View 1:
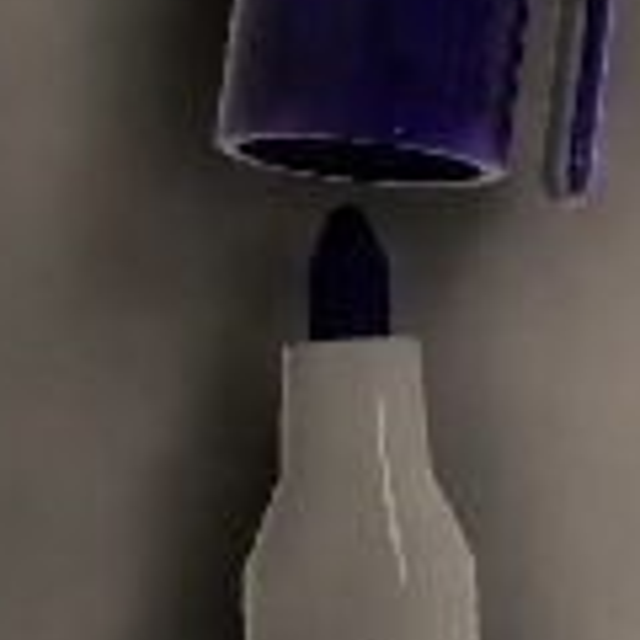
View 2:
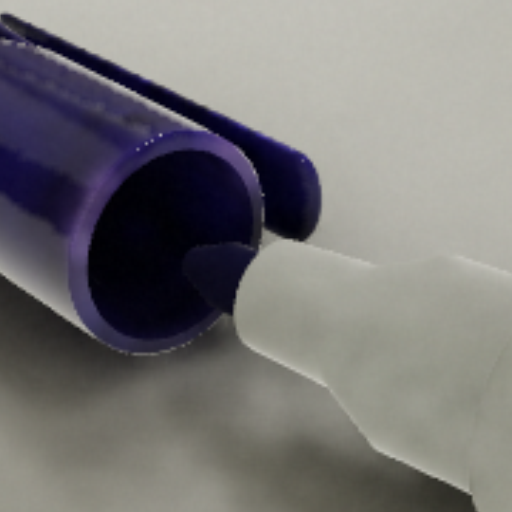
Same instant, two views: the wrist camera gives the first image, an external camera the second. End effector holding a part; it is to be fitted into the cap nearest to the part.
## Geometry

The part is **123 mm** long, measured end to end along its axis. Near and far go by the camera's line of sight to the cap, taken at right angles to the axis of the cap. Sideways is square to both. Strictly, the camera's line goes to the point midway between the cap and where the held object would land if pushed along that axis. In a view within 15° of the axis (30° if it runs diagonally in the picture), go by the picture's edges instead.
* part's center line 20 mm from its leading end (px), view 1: (358, 575)
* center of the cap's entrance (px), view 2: (171, 245)
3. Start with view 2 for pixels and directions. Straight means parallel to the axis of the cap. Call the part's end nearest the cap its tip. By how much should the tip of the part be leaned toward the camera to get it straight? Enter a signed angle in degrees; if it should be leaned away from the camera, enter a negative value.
-8°
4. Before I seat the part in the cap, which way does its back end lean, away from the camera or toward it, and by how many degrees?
Away from the camera, by 8 degrees.
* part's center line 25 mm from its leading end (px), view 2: (501, 386)
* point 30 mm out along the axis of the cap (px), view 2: (483, 427)
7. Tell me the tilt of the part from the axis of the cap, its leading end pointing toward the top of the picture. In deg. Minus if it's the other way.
-6
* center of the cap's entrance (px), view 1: (358, 160)
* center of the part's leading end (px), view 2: (187, 259)
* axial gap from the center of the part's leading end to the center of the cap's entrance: 2 mm
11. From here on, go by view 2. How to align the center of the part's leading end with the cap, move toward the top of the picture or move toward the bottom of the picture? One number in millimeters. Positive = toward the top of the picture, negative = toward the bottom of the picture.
0
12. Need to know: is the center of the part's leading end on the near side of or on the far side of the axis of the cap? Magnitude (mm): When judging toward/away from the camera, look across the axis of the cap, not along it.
0 mm
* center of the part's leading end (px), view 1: (345, 202)
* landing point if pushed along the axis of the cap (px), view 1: (351, 159)
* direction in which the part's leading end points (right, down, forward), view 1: [-0.05, -0.99, -0.10]
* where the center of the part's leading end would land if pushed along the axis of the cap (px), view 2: (166, 247)
